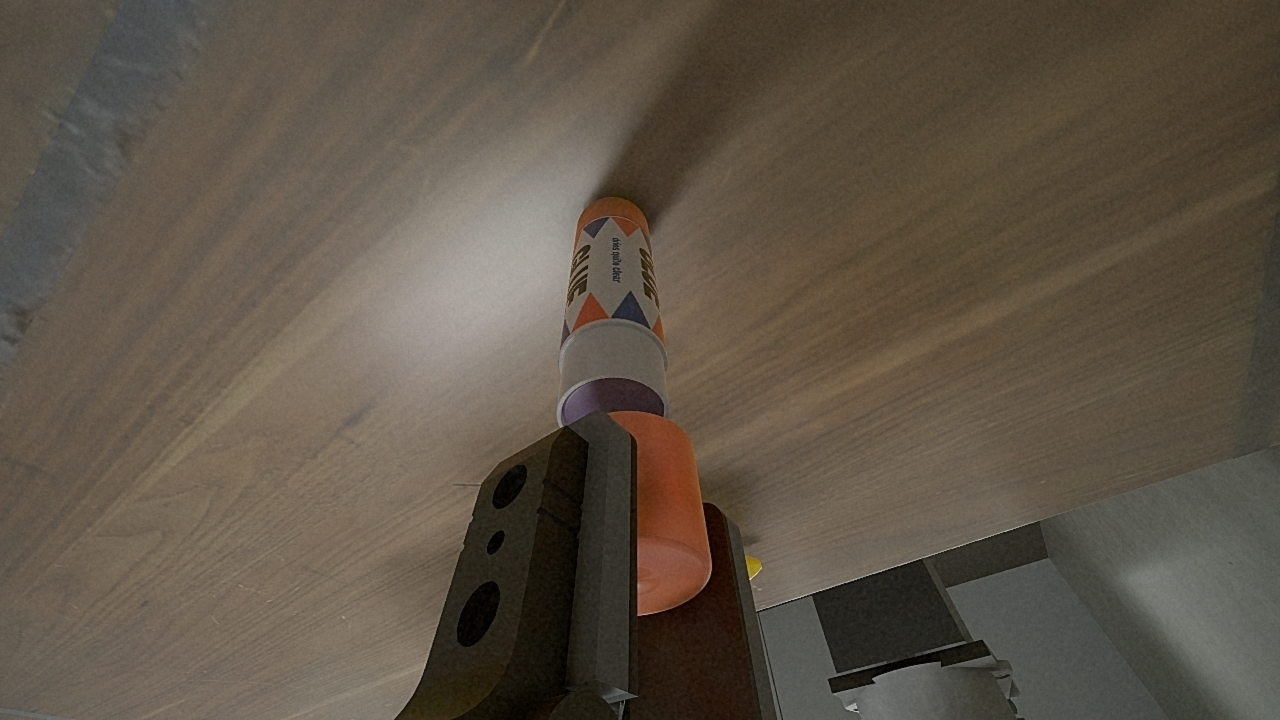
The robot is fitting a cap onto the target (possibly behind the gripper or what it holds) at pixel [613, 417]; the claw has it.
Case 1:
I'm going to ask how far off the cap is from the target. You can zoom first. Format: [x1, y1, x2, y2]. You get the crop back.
[500, 310, 730, 540]
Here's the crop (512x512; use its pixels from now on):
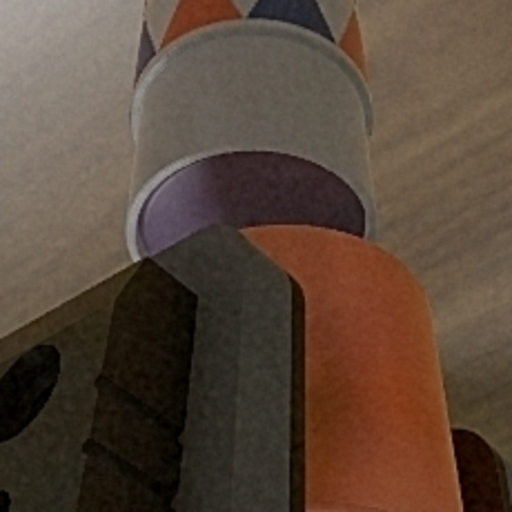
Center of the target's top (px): (252, 238)
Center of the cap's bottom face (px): (281, 332)
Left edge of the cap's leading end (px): (129, 337)
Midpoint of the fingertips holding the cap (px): (295, 467)
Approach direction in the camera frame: [-0.05, -0.64, 0.77]
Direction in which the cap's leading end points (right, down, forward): [-0.05, -0.61, 0.79]
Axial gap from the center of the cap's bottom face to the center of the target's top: 0.0114 m
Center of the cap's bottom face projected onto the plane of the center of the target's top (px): (278, 239)
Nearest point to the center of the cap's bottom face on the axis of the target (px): (253, 331)
